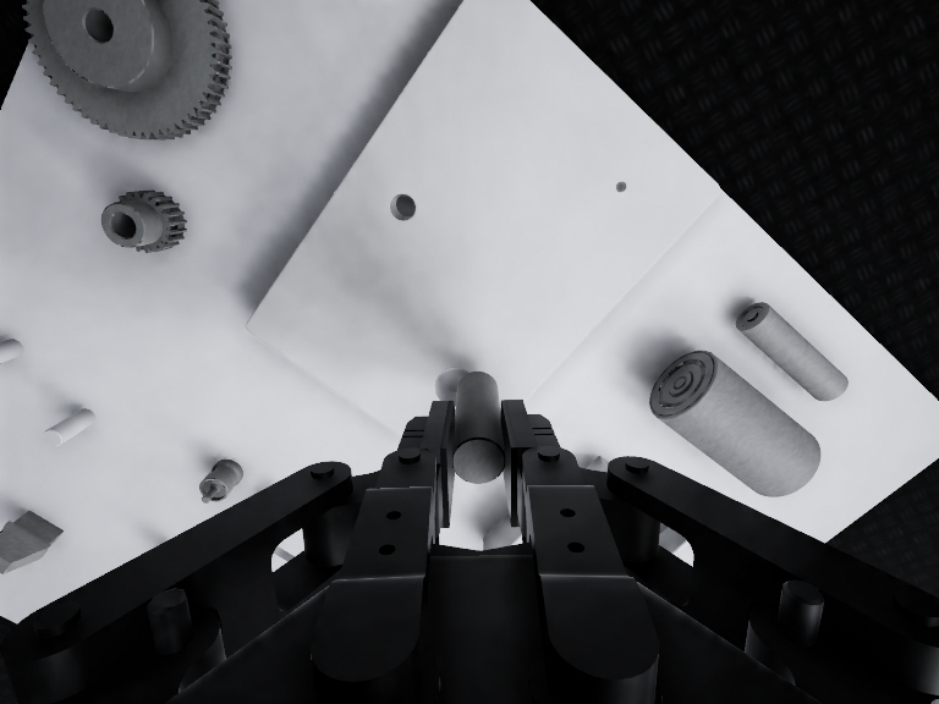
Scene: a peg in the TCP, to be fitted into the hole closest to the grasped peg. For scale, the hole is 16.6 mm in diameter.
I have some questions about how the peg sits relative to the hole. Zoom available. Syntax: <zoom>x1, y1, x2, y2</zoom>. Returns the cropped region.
<zoom>390, 310, 540, 460</zoom>
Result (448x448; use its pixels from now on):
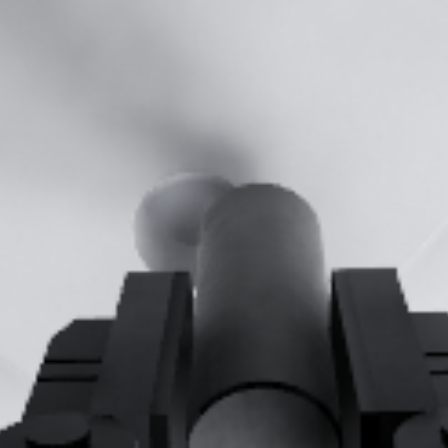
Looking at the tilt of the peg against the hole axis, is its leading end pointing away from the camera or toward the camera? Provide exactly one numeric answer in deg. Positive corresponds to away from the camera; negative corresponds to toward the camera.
0
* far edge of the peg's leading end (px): (257, 293)
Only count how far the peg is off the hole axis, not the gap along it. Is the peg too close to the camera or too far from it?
Too close
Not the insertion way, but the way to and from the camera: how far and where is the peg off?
4.3 mm too close to the camera
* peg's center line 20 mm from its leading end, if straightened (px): (260, 311)
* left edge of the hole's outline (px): (132, 228)
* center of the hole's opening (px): (195, 232)
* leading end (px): (260, 238)
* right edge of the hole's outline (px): (258, 235)
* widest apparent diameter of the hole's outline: 125 px
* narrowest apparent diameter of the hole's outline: 114 px
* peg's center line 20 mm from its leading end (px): (261, 312)
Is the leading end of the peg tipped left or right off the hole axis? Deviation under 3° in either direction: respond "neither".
neither
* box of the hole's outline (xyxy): [133, 173, 257, 288]
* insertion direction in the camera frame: [0.02, -0.35, 0.94]
